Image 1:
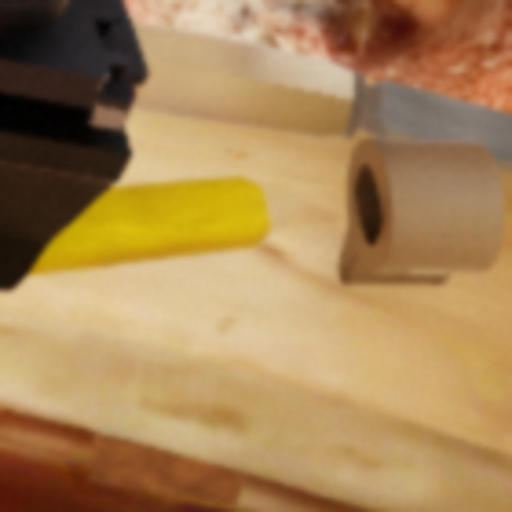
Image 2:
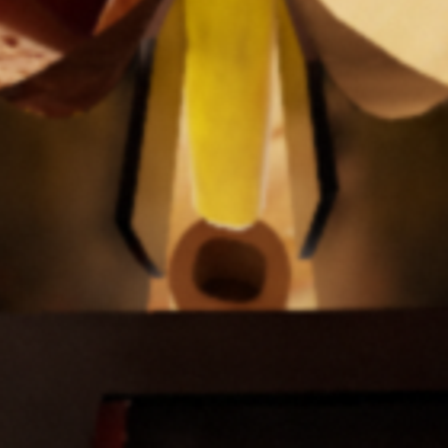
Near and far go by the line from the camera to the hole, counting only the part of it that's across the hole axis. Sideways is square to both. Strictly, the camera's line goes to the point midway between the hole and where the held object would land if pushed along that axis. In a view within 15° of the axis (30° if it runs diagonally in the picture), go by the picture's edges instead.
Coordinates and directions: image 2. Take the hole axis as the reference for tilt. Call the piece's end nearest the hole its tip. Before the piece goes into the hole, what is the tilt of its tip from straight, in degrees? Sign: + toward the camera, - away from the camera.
+5°
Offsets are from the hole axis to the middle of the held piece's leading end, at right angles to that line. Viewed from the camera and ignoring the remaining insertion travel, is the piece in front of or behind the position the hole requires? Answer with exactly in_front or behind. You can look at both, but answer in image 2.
behind
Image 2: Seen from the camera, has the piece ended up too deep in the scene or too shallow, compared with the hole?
Too deep
